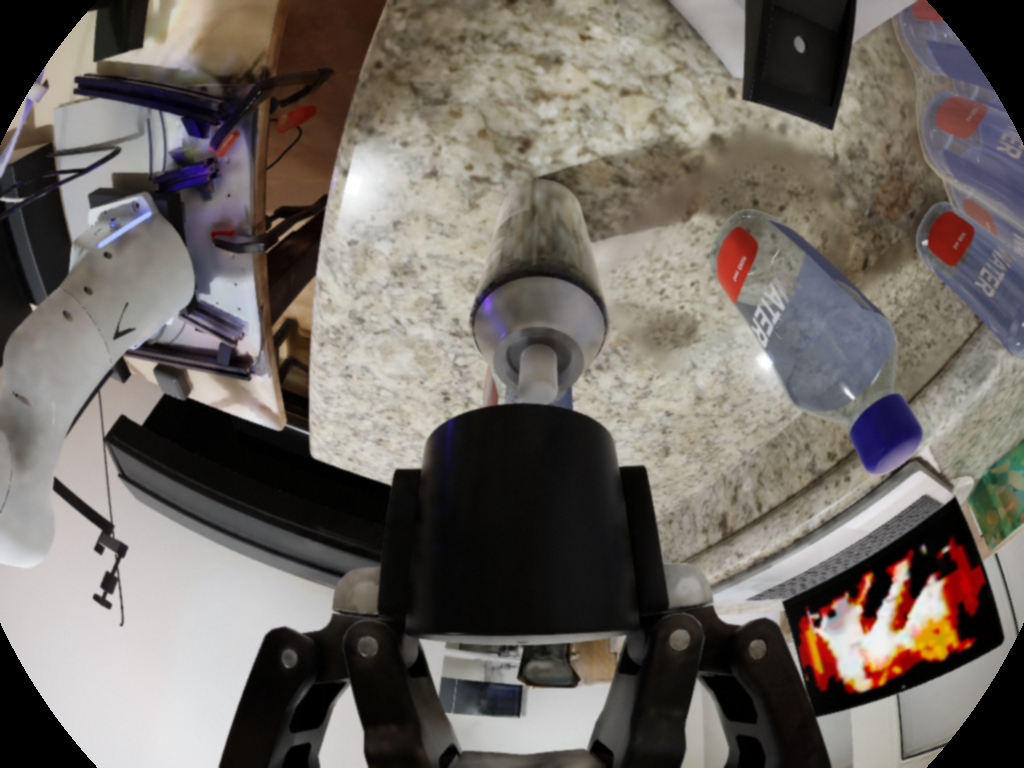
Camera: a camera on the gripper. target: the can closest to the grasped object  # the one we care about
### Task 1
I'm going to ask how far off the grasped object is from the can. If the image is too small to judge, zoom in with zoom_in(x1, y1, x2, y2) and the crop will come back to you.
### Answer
zoom_in(300, 290, 650, 640)
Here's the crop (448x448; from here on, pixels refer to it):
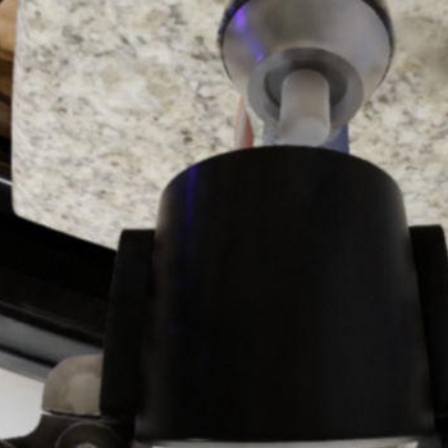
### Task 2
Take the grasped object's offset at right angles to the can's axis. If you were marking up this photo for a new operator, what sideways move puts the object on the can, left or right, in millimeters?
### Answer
Right, 4.2 mm
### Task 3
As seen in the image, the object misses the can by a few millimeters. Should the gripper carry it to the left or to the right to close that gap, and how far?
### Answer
To the right, 4.2 mm
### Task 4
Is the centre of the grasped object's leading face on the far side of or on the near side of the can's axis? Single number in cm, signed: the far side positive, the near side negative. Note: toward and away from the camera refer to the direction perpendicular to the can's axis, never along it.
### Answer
0.30
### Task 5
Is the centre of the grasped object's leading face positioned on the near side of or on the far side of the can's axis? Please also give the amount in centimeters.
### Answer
Far side, 0.30 cm
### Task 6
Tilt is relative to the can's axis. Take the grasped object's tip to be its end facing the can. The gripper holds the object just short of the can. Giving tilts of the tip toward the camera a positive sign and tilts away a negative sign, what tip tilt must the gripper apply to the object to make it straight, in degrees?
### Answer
-6°
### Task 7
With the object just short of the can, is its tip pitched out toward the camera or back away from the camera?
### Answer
Out toward the camera
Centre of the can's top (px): (304,133)
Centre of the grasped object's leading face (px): (281,218)
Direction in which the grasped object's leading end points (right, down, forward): [-0.01, -0.76, 0.65]
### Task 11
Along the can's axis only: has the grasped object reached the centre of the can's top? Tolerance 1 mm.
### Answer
No
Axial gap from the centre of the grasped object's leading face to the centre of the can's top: 2.22 cm
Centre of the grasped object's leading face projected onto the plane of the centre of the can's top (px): (286,141)
